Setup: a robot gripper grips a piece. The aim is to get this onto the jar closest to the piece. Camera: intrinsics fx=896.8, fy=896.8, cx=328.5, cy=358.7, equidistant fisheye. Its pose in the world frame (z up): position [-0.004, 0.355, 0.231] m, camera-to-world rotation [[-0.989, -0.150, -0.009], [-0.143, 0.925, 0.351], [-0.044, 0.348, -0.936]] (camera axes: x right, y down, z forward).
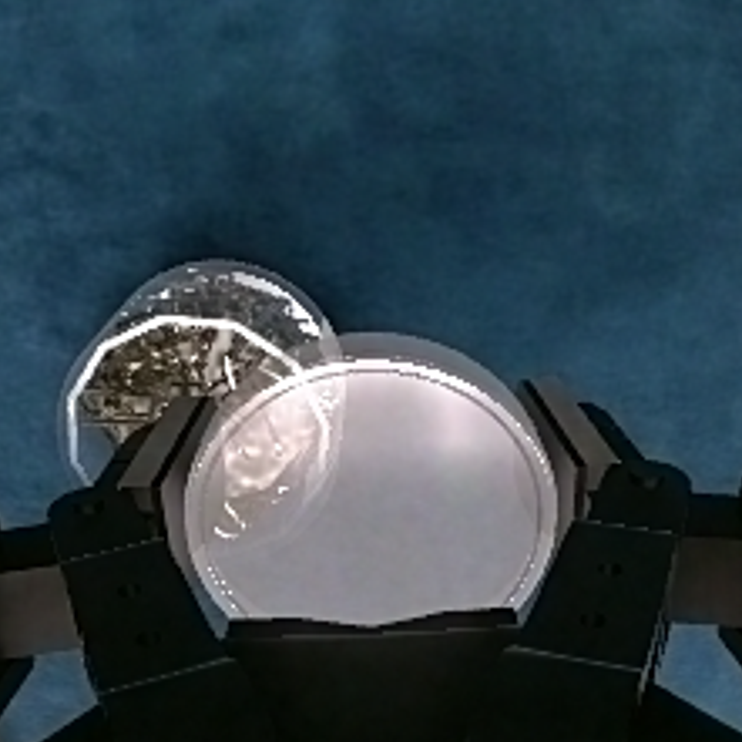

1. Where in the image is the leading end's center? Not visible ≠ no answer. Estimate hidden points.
x=370, y=502
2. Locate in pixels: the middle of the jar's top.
x=194, y=443
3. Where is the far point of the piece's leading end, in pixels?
x=332, y=639
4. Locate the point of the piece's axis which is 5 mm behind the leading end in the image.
x=370, y=518
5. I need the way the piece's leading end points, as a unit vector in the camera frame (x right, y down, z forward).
[0.03, -0.35, 0.94]
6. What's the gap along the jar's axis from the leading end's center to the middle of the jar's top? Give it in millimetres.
23 mm
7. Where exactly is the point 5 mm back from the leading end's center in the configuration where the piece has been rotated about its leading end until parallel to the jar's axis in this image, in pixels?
x=370, y=518
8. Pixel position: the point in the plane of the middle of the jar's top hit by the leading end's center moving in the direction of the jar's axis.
x=370, y=439
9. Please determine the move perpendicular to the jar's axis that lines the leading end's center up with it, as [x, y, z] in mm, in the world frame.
[32.2, 6.4, 0.0]
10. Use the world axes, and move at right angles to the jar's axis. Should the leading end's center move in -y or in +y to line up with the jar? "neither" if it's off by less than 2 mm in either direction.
+y
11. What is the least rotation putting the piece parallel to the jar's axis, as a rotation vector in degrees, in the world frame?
[0, 1, 0]
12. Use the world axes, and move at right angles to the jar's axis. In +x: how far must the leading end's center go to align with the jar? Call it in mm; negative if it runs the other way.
32
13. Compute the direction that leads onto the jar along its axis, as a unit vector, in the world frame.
[0.00, 0.00, -1.00]
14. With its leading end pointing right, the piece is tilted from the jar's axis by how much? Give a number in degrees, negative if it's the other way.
-1
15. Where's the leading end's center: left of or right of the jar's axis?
right
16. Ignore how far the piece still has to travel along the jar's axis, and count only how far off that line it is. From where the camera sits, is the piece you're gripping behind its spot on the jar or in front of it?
In front
